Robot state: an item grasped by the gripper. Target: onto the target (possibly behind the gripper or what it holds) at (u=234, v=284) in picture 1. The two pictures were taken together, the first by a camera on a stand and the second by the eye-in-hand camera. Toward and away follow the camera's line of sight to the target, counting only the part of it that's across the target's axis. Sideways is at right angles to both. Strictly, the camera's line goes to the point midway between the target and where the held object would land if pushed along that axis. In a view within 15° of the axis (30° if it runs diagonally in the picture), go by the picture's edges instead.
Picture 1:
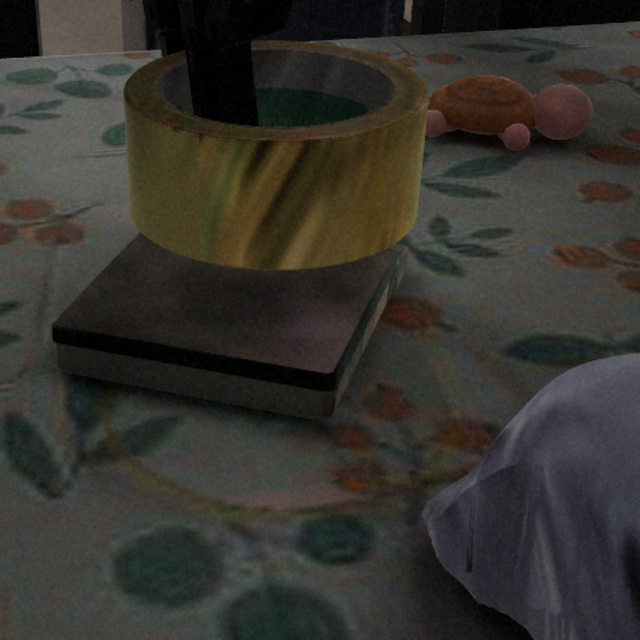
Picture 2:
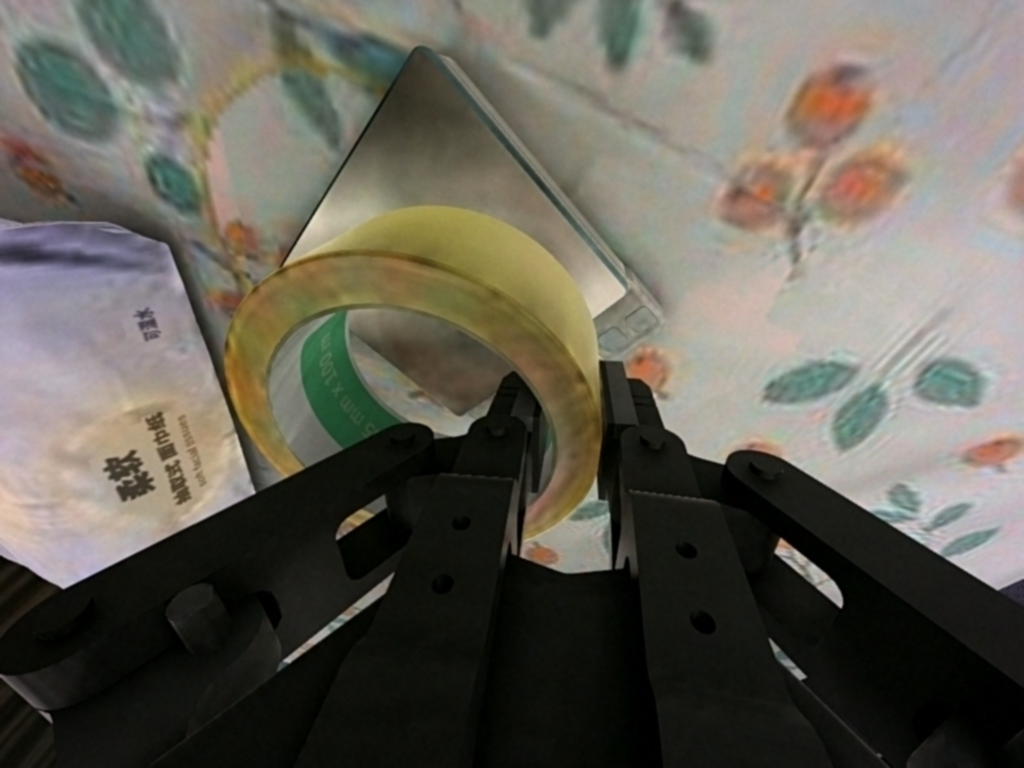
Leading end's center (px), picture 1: (272, 205)
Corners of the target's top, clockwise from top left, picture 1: (155, 212), (401, 247), (335, 377), (46, 326)
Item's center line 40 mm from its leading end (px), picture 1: (275, 93)
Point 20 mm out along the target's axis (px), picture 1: (235, 231)
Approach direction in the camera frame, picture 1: [0.00, 0.83, 0.56]
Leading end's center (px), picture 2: (452, 358)
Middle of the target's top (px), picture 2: (444, 281)
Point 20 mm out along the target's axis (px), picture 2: (427, 304)
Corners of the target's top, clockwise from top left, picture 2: (417, 35), (634, 292), (459, 421), (274, 272)
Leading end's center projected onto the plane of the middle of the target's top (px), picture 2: (468, 327)
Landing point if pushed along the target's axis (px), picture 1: (270, 265)
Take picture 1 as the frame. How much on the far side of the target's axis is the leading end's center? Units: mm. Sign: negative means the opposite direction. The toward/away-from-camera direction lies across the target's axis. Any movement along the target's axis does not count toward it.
+15.5
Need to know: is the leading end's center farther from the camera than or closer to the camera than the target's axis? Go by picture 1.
Farther
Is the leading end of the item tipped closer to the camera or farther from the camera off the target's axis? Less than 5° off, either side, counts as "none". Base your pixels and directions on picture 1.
none
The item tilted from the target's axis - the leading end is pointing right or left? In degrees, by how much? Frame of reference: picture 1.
Right, 0.4°
